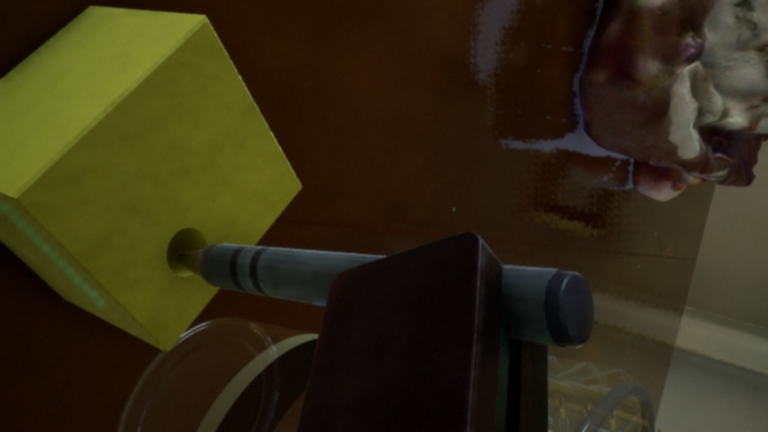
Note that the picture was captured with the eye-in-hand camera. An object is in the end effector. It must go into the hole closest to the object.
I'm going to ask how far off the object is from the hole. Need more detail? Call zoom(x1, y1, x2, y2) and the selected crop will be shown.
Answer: zoom(110, 180, 300, 370)
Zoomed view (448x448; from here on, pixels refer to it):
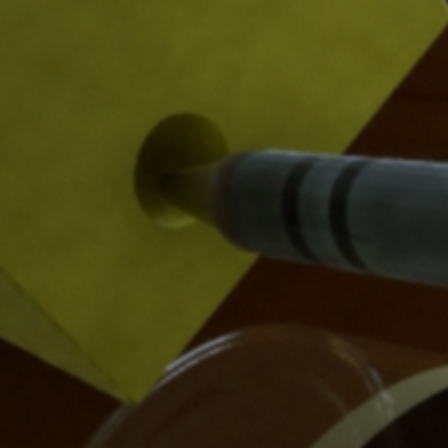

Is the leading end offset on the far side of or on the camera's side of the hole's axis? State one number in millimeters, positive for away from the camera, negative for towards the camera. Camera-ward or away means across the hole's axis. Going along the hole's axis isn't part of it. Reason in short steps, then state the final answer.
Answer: Leading end at (171, 188), hole at (183, 168)
Gap along the axis ≈ 1.5 mm
Pushed straight in, it lands at (159, 184)
Its miss has a component of 16.0 px towards the camera
Scale that way ≈ 9.65 px/mm
Offset = 16.0 / 9.65 = 1.7 mm
=> -1.7

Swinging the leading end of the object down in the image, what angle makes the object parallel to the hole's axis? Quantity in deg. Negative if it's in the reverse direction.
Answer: -8

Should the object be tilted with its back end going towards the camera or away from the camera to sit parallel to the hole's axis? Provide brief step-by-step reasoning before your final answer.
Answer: If it were straight, the object would be seen about 42° from end-on
It's seen about 30° from end-on
Its back end leans 42 - 30 = 12° towards the camera, so its leading end points away from the camera
=> away

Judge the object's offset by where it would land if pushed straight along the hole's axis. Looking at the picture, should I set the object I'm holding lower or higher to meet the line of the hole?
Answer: higher
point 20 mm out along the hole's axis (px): (357, 235)
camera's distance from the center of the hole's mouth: 13.7 cm
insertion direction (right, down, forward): [-0.80, -0.22, 0.56]
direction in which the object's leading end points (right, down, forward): [-0.71, -0.01, 0.70]
